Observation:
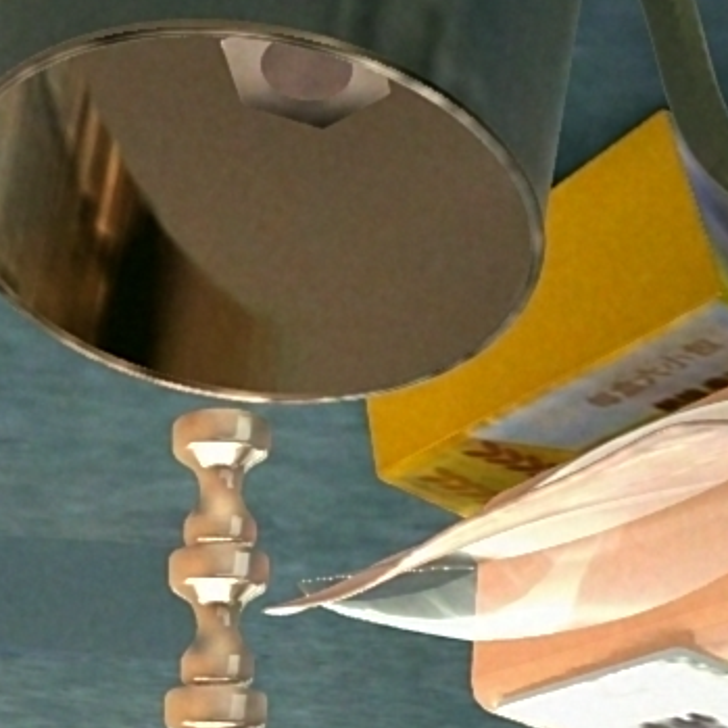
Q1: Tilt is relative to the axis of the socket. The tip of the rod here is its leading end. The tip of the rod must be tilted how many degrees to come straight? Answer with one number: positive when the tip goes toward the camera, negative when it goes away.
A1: -11°
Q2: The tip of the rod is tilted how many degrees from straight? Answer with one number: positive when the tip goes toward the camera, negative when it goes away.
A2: +11°
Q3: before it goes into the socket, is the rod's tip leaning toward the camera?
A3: yes
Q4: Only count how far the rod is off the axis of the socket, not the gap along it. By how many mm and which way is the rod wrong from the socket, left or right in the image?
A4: 3.3 mm left
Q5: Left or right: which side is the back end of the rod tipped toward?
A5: Right
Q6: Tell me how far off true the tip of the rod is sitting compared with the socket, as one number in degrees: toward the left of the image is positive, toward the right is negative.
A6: 8°
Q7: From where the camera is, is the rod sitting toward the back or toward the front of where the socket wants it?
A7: back
